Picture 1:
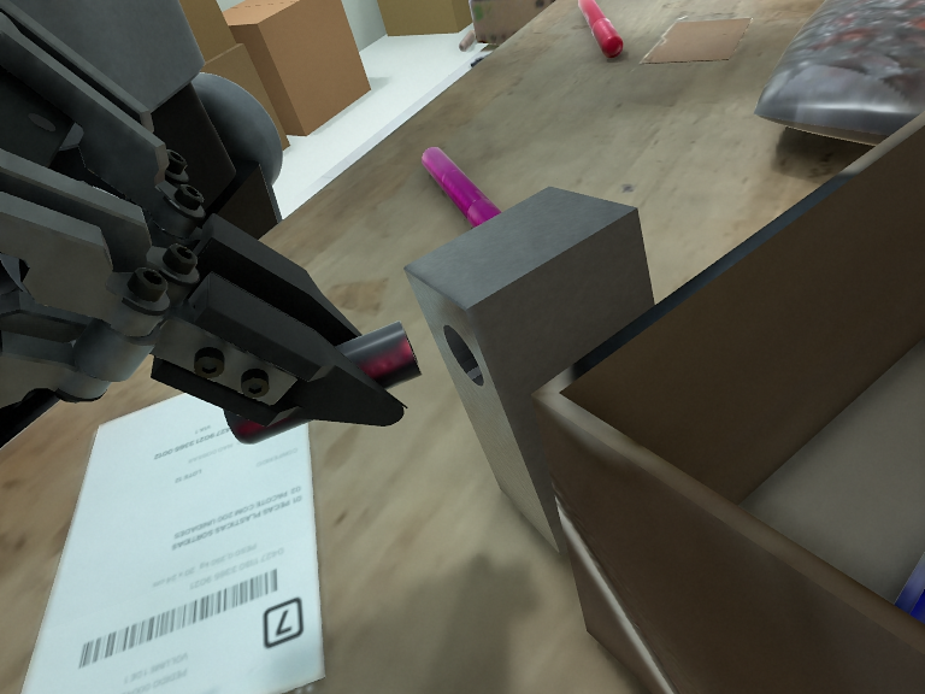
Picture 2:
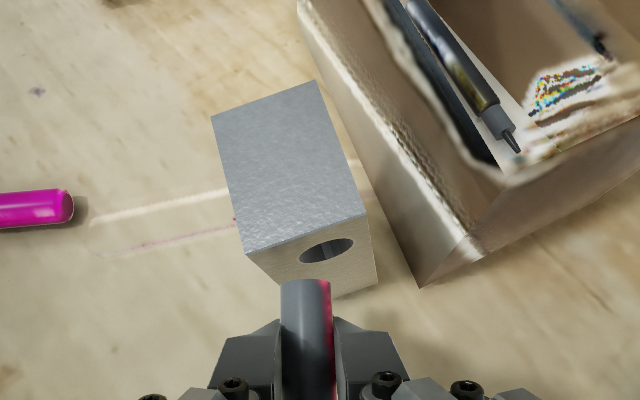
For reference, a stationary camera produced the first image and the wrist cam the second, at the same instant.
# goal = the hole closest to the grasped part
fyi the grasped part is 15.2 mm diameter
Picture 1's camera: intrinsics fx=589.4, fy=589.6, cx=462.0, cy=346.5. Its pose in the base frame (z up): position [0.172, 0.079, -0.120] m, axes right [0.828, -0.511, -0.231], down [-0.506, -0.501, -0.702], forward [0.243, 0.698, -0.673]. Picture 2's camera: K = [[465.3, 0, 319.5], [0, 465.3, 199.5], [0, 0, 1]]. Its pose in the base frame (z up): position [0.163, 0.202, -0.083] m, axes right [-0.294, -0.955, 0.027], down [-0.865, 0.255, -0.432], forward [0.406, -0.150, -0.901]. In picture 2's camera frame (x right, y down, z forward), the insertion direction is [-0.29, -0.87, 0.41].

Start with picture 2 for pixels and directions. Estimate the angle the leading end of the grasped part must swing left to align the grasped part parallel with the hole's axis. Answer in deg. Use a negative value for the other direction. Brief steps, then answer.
Leading end at (305, 285)
30 mm back along its center line: (308, 393)
If it were straight, that would be at (336, 388)
The difference has a component of 27.7 px left
At about 3.67 px/mm, that's 27.7 / 3.67 = 7.5 mm
Its tail end leans asin(7.5 / 30) = 14° that way, so its leading end points right
So: +14
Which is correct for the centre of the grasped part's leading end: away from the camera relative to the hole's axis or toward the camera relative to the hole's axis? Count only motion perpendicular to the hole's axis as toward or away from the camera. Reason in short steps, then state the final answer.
Picture 2: leading end at (305, 285), hole at (326, 251)
Picture 1: leading end at (411, 347), hole at (463, 355)
Let g be the gap along the axis, d the offset away from picture 2's camera, and s the offset to the right in picture 2
s ≈ -9.3 mm
In picture 2 it looks 7.7 mm out along the axis: 0.95 g + 0.3 d + 0.01 s = 7.7
In picture 1 it looks -8.8 mm across the axis (down is positive): 0.78 d + 0.62 s = -8.8
Solving: g = 9.4 mm, d = -3.9 mm
So: Toward
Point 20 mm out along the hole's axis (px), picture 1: (395, 397)
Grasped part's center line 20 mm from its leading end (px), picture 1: (339, 377)
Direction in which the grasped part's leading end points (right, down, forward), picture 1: [0.92, -0.38, 0.04]
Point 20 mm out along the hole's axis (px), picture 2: (346, 311)
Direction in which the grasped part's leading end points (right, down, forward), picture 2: [-0.04, -0.91, 0.41]
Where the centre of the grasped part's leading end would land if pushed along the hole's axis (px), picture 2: (296, 256)
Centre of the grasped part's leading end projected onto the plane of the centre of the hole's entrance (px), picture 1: (441, 329)
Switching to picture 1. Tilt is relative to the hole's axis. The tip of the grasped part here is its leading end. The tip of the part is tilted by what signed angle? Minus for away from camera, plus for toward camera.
+12°
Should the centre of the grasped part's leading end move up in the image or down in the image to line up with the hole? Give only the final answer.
Down
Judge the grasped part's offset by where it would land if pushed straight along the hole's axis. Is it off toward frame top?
Yes
